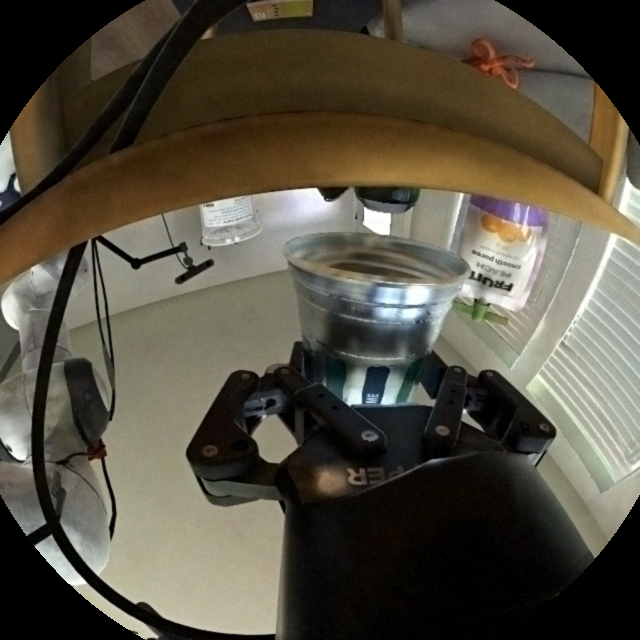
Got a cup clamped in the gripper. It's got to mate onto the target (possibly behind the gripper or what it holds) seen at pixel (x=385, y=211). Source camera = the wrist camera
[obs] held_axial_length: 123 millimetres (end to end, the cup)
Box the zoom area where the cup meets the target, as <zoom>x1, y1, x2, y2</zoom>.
<zoom>180, 80, 490, 390</zoom>
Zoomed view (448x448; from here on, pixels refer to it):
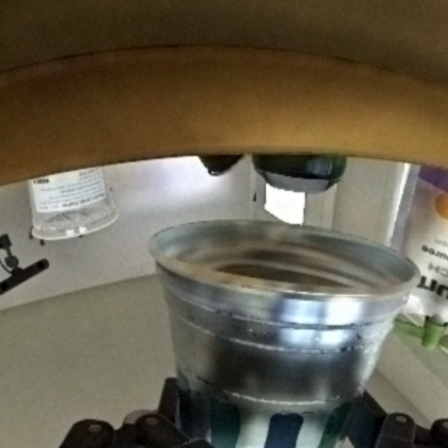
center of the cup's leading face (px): (286, 241)
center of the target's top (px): (296, 189)
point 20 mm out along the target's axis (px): (291, 243)
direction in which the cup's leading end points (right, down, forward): [0.03, -0.87, -0.49]
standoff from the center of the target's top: 19.3 mm
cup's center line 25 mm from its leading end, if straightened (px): (279, 300)
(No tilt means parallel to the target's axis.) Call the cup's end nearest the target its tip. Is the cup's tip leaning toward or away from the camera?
It's leaning away from the camera.
